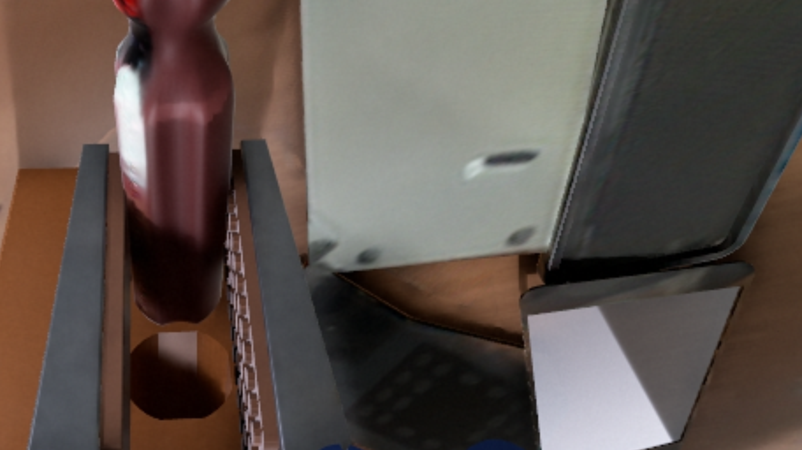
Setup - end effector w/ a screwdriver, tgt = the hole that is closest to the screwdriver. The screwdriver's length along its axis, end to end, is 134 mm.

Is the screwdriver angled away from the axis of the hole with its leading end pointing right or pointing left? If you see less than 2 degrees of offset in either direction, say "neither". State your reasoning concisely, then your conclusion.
Leading end at (177,290)
50 mm back along its center line: (176,115)
If it were straight, that would be at (180,77)
The difference has a component of 3.4 px left
At about 6.14 px/mm, that's 3.4 / 6.14 = 0.6 mm
Its rear end leans asin(0.6 / 50) = 1° that way, so its leading end points right
Answer: neither

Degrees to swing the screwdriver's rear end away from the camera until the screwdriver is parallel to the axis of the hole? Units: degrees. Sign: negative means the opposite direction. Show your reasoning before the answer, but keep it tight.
Leading end at (177,290)
50 mm back along its center line: (176,115)
If it were straight, that would be at (180,77)
The difference has a component of 31.7 px towards the camera
At about 3.12 px/mm, that's 31.7 / 3.12 = 10.2 mm
Its rear end leans asin(10.2 / 50) = 12° that way, so its leading end points away from the camera
Answer: 12

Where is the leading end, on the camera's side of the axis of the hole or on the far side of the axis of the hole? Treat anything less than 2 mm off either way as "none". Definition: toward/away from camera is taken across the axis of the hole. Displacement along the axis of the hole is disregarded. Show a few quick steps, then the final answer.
Leading end at (177,290), hole at (179,373)
Gap along the axis ≈ 11.4 mm
Pushed straight in, it lands at (177,327)
Its miss has a component of 45.1 px away from the camera
Scale that way ≈ 3.7 px/mm
Offset = 45.1 / 3.7 = 12.2 mm
Answer: far side
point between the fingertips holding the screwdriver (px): (175,195)
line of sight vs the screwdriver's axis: 33 degrees
